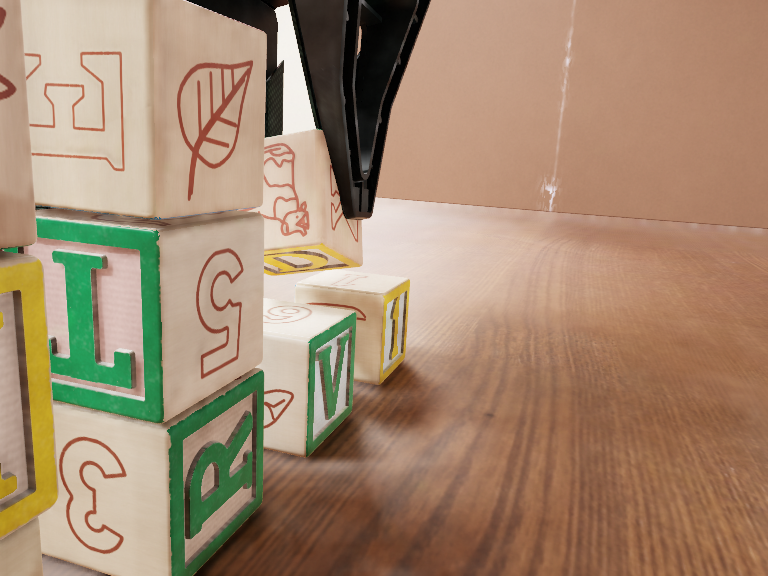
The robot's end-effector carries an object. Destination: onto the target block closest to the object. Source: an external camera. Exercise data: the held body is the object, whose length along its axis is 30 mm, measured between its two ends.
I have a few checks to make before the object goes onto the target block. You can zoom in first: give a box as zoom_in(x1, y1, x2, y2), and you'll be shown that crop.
zoom_in(150, 80, 440, 370)
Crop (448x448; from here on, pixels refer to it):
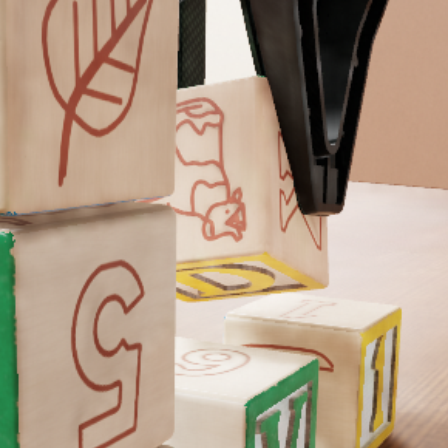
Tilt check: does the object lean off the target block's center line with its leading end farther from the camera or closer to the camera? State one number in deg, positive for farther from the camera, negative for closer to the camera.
-23
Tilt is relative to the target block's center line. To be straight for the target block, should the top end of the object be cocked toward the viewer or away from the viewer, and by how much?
Toward the viewer, 23°
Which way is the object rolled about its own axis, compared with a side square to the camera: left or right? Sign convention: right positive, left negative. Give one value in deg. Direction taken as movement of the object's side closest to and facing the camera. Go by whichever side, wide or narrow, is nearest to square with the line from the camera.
-26
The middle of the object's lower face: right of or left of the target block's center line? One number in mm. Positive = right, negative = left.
3
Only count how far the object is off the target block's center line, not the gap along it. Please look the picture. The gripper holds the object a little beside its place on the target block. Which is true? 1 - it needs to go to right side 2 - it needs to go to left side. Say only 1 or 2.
2
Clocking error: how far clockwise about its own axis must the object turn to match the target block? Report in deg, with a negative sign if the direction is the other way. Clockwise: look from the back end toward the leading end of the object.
1
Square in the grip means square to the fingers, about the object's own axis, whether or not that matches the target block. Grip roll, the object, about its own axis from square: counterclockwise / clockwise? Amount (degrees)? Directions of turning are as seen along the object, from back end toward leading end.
counterclockwise, 3°
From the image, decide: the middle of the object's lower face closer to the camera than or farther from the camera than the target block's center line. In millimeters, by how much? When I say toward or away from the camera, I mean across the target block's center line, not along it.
farther, 12 mm
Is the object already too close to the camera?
No
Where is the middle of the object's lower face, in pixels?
(223, 281)
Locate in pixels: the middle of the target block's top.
(204, 363)
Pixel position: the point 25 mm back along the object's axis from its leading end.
(221, 145)
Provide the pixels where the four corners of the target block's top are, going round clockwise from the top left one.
(71, 372), (169, 333), (321, 355), (248, 401)
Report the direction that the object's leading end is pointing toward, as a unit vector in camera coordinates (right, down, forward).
[0.04, 0.98, -0.17]
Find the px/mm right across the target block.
6.2
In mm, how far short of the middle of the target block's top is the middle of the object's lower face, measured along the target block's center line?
12 mm
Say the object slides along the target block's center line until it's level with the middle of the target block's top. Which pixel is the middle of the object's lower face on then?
(221, 345)
